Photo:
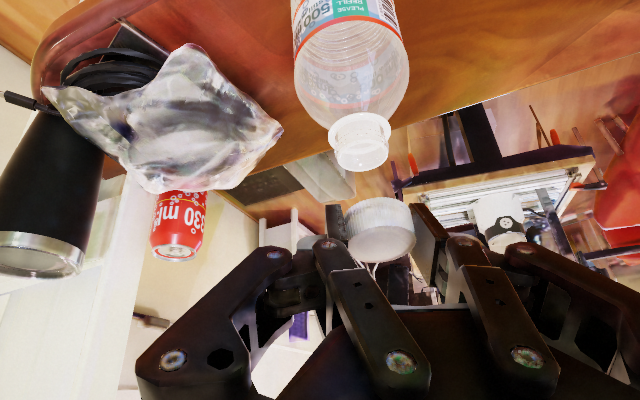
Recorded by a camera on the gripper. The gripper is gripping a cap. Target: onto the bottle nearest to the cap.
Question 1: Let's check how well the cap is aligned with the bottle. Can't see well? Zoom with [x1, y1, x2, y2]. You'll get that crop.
[290, 120, 470, 300]
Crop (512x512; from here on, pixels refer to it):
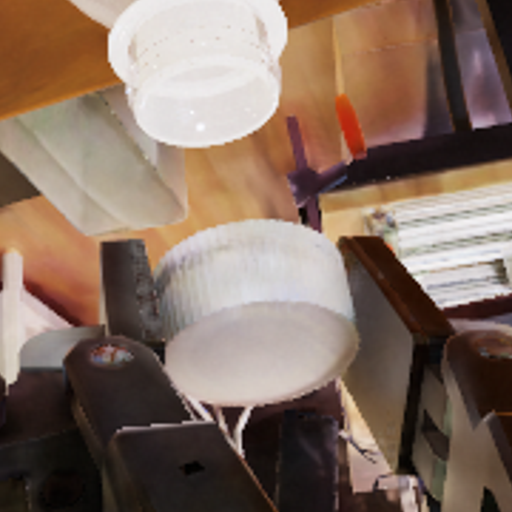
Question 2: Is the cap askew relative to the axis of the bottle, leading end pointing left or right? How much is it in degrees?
Left, 2 deg
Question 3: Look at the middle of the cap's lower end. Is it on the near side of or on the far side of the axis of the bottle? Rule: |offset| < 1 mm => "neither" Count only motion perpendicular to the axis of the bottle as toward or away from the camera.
neither
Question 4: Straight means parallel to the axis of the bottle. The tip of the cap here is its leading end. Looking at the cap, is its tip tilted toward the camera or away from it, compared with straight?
away
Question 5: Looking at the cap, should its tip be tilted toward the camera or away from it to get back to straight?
toward
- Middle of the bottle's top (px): x=206, y=106
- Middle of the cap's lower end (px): x=244, y=279
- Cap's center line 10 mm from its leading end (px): x=254, y=332
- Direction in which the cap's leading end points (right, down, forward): [-0.05, -0.77, 0.64]
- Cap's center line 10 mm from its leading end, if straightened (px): x=253, y=337
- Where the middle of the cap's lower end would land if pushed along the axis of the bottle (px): x=218, y=103
